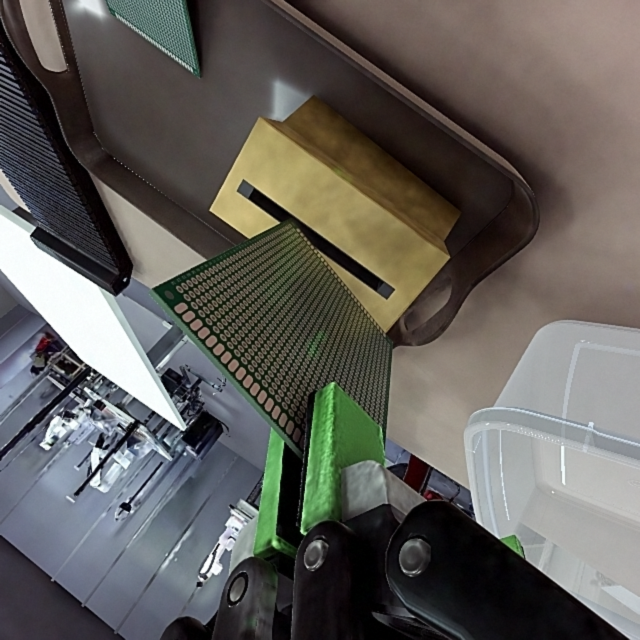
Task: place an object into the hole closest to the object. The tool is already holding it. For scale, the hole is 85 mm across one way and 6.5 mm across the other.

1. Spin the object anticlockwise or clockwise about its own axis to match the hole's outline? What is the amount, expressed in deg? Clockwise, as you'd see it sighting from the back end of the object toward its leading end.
Anticlockwise, 15 degrees

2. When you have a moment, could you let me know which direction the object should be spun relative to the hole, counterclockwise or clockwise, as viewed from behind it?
Counterclockwise

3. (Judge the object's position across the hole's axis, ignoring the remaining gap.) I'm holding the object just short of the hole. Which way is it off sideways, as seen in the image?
Right.

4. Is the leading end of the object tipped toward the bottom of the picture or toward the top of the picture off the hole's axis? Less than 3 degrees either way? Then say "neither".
neither

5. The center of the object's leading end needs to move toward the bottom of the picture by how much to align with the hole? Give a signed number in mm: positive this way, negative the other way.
-16.0
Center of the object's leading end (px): [342, 283]
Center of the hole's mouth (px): [316, 240]
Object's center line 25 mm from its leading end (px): [334, 298]
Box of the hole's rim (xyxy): [248, 188, 384, 291]
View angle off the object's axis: 18 degrees
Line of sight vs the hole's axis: 16 degrees
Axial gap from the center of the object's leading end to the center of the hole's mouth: 22.8 mm
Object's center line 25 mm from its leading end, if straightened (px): [334, 299]
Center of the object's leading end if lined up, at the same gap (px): [307, 249]
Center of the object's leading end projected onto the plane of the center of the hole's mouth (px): [348, 271]
